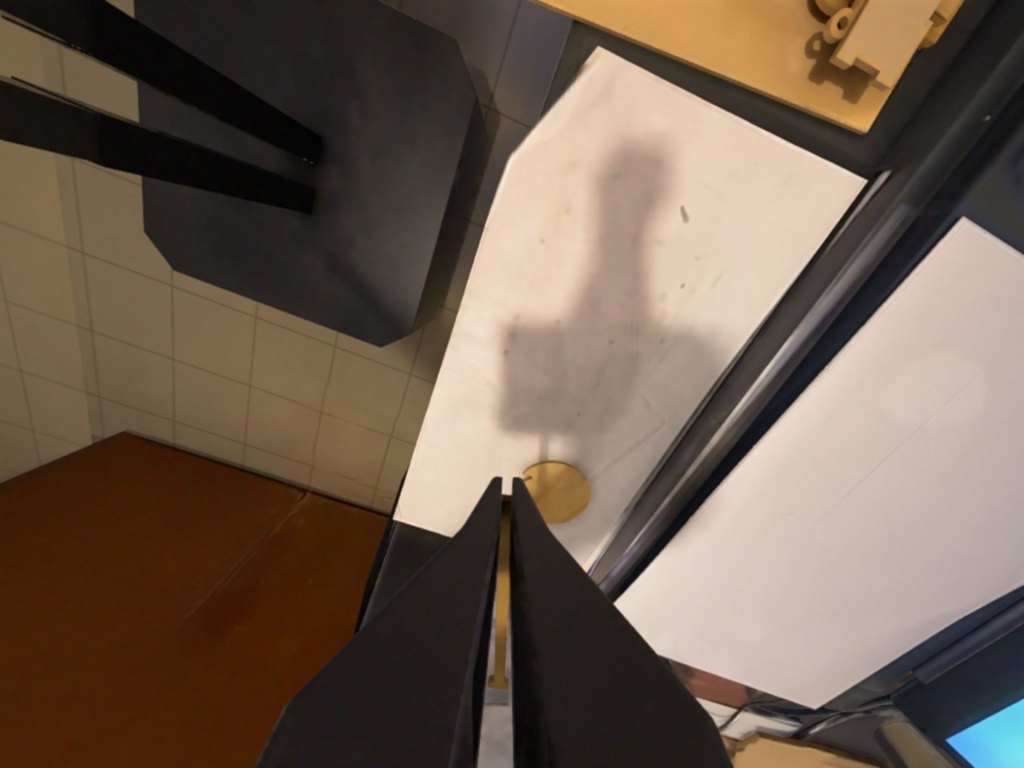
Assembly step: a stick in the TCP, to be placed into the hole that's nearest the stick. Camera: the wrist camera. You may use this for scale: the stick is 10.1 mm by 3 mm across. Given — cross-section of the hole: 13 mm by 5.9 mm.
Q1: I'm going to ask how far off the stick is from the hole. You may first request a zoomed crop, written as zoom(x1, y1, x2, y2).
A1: zoom(440, 620, 570, 750)
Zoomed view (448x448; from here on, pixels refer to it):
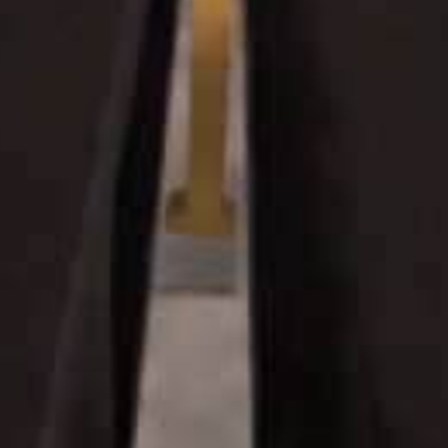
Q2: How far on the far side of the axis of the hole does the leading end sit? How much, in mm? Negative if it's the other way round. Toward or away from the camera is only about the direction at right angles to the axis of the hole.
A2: -4.4
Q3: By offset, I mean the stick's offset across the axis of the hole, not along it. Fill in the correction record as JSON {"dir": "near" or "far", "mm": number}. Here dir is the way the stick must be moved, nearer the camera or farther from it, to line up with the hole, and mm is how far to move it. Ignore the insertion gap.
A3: {"dir": "far", "mm": 4.4}
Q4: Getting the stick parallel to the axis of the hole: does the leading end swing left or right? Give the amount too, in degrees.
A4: left, 0.9°
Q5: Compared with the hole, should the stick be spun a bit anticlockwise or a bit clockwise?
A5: anticlockwise
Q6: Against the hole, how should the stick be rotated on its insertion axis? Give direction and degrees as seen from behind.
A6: Anticlockwise 6.1°
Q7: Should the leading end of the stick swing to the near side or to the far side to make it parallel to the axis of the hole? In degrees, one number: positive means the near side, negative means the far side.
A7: 0.0
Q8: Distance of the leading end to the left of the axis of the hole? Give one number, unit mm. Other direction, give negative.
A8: -0.6
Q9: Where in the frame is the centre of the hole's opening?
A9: (194, 268)
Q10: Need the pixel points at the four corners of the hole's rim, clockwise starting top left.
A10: (153, 241), (238, 244), (237, 295), (150, 293)
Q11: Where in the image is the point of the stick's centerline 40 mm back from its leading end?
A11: (207, 40)
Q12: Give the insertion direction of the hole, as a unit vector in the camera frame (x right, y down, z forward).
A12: [-0.05, 0.93, 0.37]
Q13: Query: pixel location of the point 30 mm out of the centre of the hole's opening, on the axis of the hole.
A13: (202, 148)
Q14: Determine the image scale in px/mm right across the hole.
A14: 6.7
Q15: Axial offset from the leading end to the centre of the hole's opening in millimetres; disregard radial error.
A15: 21.3 mm
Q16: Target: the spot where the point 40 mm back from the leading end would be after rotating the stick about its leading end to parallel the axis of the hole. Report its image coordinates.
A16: (212, 41)
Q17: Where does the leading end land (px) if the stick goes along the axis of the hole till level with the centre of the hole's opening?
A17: (196, 307)
